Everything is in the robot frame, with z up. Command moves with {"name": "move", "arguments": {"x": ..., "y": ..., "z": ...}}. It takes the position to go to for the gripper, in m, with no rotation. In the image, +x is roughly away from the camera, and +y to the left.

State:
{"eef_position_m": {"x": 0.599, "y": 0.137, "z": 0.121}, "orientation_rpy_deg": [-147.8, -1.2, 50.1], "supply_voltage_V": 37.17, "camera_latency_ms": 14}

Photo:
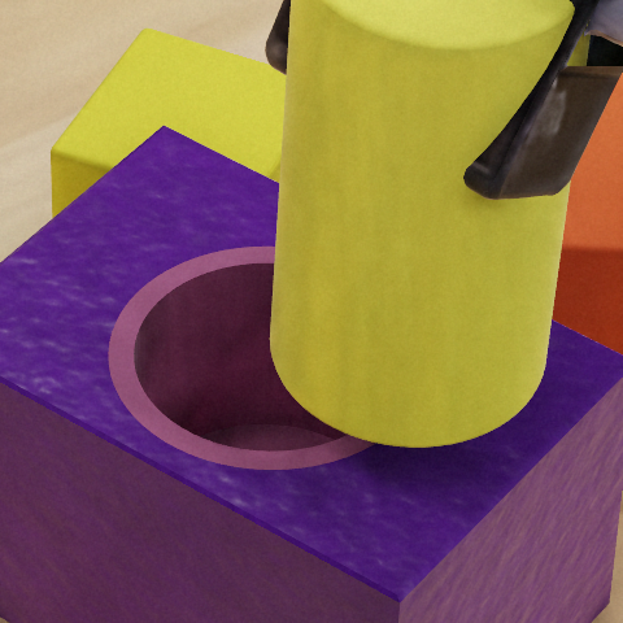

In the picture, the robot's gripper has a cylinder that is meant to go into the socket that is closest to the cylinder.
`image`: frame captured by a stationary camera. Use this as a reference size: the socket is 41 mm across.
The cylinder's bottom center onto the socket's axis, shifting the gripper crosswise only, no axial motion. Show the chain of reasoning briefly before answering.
Now at {"x": 0.599, "y": 0.137, "z": 0.121}
Move by {"x": 0.020, "y": 0.020, "z": 0.000}
x: 0.599 + 0.020 = 0.619
y: 0.137 + 0.020 = 0.157
z: 0.121 + 0.000 = 0.121
Answer: {"name": "move", "arguments": {"x": 0.619, "y": 0.157, "z": 0.121}}
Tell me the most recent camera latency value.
14 ms
